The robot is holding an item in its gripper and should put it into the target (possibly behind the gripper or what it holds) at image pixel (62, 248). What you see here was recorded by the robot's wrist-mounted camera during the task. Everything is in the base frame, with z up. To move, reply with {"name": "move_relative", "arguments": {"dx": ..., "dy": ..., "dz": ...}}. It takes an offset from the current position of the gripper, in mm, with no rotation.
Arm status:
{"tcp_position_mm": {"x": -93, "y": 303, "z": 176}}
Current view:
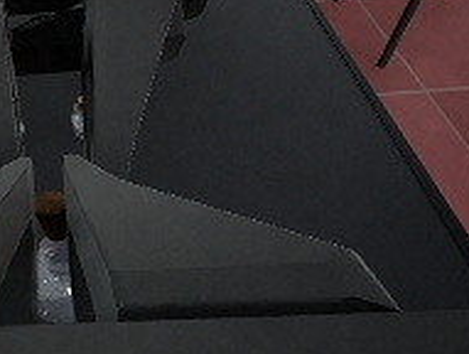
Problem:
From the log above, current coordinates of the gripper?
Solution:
{"x": -93, "y": 303, "z": 176}

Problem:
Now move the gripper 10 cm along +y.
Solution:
{"name": "move_relative", "arguments": {"dx": 0, "dy": 100, "dz": 0}}
